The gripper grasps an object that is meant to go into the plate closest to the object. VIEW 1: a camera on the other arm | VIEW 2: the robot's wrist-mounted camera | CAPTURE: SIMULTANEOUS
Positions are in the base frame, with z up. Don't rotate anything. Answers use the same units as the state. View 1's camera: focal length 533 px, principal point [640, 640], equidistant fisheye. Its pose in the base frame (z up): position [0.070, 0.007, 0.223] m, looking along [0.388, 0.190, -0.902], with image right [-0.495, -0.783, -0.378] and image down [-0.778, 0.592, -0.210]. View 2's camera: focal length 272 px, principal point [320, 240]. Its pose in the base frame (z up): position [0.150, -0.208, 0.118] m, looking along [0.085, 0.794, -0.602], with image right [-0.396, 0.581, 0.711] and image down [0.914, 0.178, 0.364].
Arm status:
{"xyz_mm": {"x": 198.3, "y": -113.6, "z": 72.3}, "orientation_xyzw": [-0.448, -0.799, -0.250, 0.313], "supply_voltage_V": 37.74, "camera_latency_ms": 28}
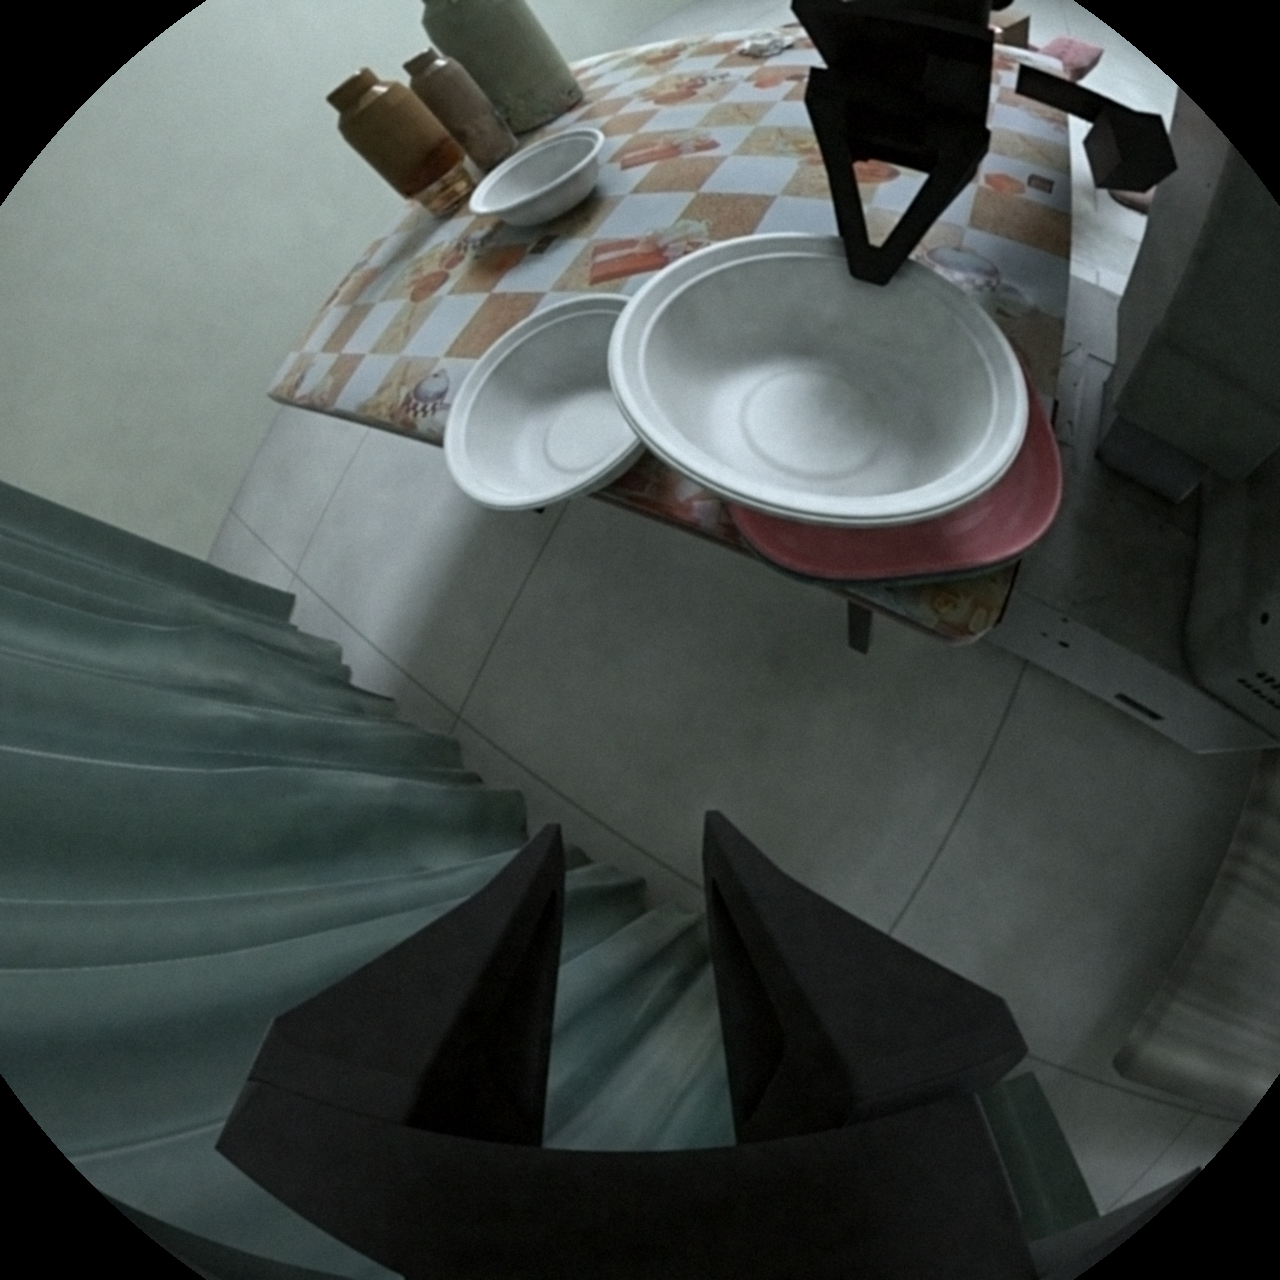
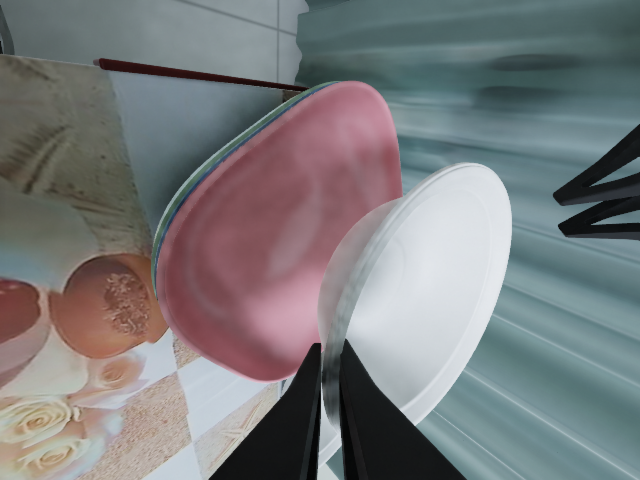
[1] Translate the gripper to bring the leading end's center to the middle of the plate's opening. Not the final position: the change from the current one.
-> {"x": -5.0, "y": -31.5, "z": -15.5}
